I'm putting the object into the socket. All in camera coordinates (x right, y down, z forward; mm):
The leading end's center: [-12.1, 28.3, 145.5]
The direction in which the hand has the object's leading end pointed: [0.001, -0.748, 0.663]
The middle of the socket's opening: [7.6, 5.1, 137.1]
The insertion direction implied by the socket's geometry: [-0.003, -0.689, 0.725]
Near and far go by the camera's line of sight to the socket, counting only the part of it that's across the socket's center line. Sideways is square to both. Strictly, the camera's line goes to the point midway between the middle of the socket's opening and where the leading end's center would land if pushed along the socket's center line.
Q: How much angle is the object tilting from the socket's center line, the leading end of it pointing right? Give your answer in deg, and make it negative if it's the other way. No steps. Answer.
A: 0
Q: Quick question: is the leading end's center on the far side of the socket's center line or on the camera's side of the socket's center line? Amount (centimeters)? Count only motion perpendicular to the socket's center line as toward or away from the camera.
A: 2.30 cm to the far side
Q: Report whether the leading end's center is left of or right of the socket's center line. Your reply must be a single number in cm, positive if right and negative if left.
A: -1.93
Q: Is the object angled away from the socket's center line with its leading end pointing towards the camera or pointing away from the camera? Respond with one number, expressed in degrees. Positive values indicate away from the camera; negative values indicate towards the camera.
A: -5
